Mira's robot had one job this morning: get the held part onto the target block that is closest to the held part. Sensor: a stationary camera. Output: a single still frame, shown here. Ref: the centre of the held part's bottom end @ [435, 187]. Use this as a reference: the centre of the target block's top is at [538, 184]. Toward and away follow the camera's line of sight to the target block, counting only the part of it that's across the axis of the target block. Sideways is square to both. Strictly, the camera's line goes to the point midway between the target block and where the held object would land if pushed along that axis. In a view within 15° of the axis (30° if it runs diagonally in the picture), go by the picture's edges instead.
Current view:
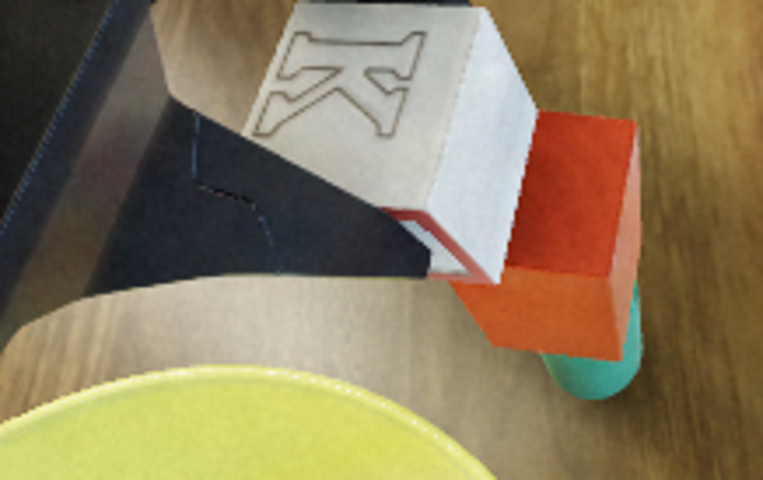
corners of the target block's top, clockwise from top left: [473, 97], [638, 118], [610, 282], [427, 255]
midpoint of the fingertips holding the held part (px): [426, 151]
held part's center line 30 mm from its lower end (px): [356, 95]
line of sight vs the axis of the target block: 25°
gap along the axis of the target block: 4.4 mm
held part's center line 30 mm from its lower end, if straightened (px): [386, 94]
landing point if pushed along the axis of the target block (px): [441, 198]
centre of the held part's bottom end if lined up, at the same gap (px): [535, 173]

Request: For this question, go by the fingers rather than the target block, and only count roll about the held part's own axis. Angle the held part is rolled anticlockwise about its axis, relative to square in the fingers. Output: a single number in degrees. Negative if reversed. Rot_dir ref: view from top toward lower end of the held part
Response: -1

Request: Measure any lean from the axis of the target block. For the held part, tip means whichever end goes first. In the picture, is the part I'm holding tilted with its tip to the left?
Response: No

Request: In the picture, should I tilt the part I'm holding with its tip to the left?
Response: Yes
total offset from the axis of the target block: 16.0 mm
